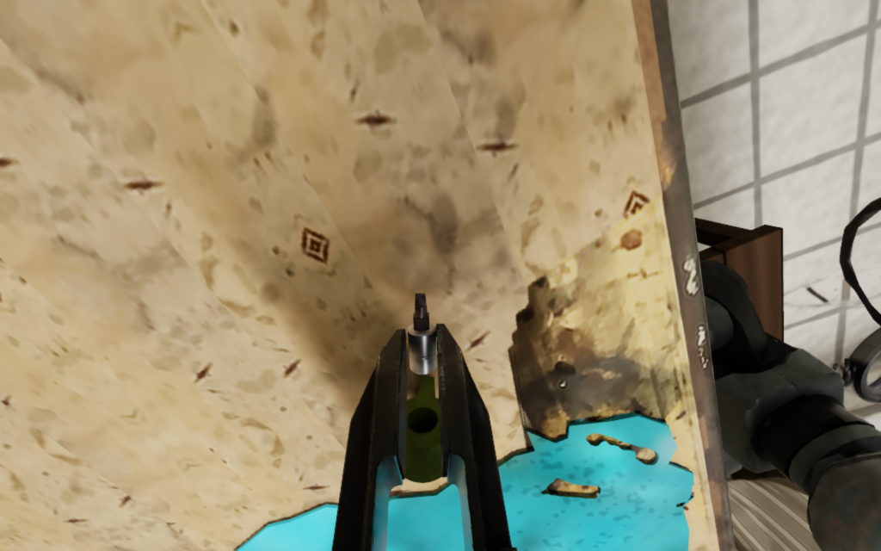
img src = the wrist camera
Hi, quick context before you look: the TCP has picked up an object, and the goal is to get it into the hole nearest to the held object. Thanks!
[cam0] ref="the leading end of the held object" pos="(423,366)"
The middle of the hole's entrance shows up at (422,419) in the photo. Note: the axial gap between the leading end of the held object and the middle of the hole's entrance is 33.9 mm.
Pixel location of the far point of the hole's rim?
(421,407)
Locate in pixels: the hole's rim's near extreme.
(423,433)
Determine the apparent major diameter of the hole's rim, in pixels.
32 px
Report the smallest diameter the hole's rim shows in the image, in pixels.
25 px
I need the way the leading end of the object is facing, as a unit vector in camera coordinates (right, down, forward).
[0.02, 0.93, 0.35]
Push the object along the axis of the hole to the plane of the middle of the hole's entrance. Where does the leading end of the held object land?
(426,424)
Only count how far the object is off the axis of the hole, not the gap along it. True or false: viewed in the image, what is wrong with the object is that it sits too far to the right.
True
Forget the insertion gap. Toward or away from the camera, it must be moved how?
Away from the camera
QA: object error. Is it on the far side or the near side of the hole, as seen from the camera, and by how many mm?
Near side, 3.1 mm
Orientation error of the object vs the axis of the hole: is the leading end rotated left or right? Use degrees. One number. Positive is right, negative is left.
0
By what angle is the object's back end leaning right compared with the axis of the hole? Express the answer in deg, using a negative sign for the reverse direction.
0
